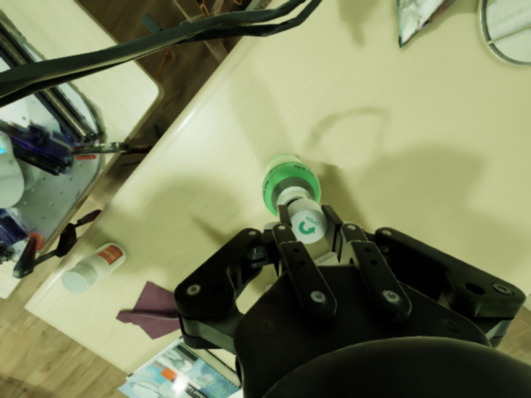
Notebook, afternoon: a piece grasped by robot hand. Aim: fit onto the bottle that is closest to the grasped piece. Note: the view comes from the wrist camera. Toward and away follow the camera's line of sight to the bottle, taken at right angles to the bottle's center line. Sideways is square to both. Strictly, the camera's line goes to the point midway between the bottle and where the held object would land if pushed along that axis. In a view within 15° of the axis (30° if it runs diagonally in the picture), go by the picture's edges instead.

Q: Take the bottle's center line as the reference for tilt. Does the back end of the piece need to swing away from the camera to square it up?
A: No
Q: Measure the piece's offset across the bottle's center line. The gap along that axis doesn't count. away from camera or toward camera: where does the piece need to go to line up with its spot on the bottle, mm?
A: toward camera, 5.2 mm
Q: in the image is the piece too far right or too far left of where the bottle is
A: too far right
